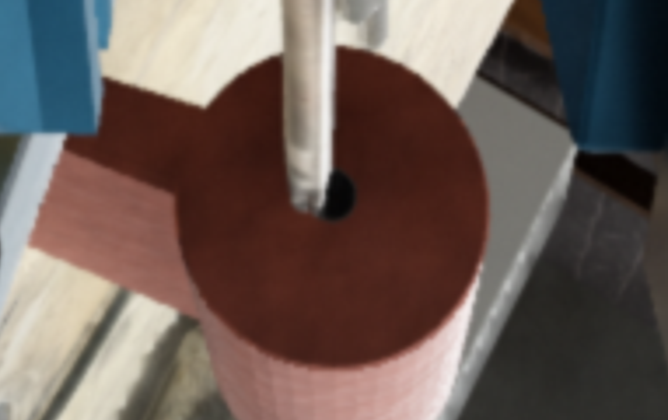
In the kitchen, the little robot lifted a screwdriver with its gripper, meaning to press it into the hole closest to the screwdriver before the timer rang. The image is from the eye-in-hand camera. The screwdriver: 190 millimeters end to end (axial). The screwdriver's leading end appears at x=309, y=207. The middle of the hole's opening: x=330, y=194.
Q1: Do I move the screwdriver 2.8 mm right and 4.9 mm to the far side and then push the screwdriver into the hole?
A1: No. Swing the screwdriver's tail end 3 degrees to the near side, pivoting on its leading end. Then make that move, and push it straight in.
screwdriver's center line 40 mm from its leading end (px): x=309, y=49
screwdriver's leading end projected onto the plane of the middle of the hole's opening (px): x=310, y=234
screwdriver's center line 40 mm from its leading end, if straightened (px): x=302, y=69
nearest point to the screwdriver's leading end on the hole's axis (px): x=330, y=165
